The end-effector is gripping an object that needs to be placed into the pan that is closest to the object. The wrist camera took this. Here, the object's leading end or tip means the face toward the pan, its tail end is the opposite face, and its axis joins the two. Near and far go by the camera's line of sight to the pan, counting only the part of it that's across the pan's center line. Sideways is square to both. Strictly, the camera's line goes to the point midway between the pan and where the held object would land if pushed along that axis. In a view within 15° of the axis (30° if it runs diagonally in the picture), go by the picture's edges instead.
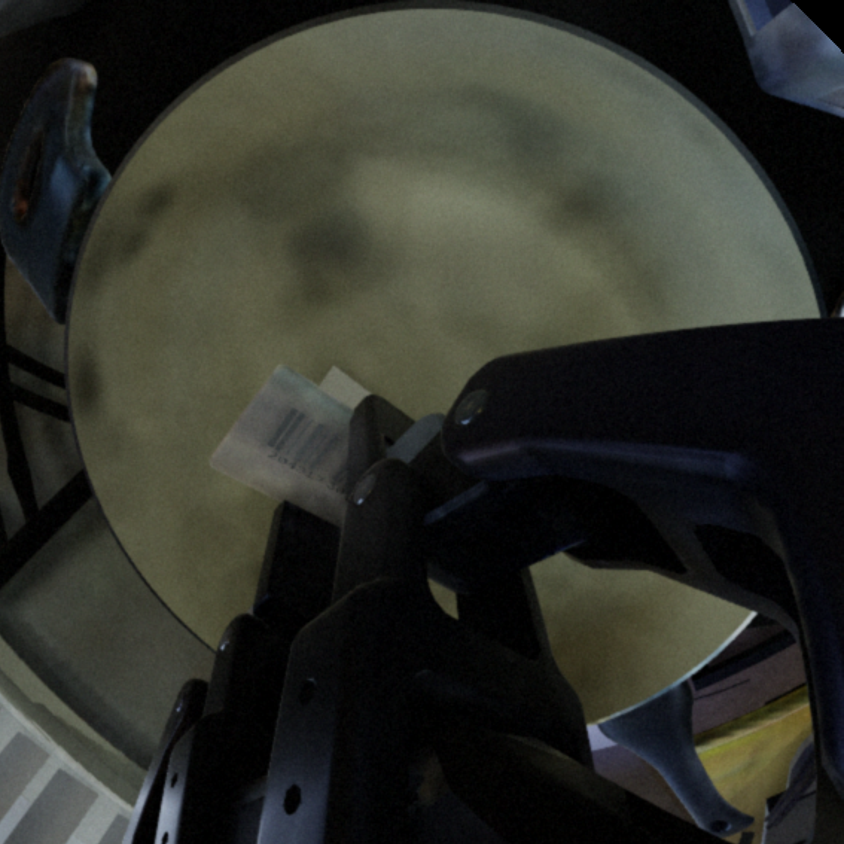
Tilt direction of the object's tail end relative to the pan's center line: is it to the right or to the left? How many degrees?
Right, 24 degrees

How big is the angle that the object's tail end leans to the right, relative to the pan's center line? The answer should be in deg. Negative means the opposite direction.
24

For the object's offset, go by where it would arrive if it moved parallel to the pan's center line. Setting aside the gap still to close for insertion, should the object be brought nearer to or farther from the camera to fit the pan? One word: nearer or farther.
farther

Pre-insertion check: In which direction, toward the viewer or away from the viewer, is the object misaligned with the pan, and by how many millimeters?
Toward the viewer, 10.1 mm

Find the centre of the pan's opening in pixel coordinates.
(394, 499)

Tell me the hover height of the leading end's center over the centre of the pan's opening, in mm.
14.1 mm

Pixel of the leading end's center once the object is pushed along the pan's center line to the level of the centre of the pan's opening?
(381, 458)
